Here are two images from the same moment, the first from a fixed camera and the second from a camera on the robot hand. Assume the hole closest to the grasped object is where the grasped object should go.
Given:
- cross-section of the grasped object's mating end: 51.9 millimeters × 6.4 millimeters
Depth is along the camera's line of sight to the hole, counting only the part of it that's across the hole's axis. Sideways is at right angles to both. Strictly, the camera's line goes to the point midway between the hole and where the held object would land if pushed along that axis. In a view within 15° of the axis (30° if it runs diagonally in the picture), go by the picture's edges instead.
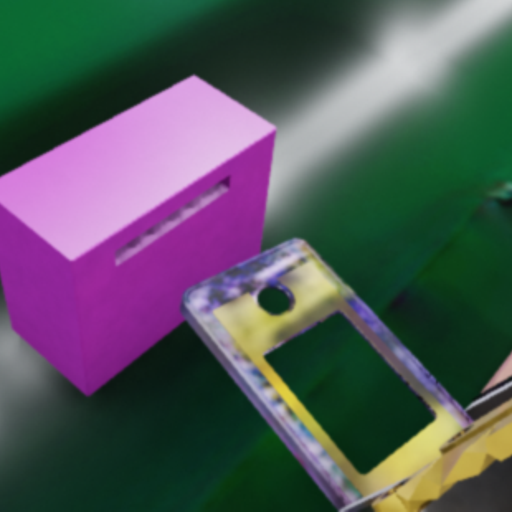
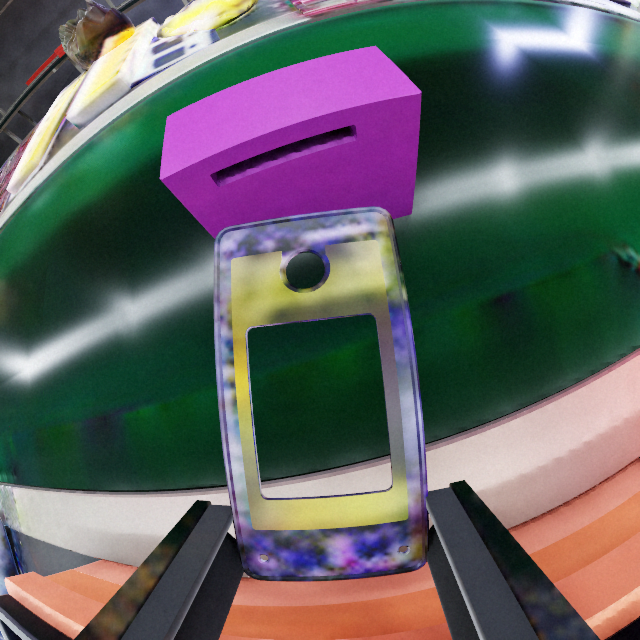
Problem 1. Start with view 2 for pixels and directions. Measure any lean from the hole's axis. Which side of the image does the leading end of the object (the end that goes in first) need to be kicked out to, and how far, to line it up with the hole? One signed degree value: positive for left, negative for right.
9°
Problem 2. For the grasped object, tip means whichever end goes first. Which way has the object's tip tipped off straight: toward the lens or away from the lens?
Toward the lens, by 6°.
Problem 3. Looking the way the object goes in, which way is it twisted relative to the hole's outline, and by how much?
Clockwise, 5°
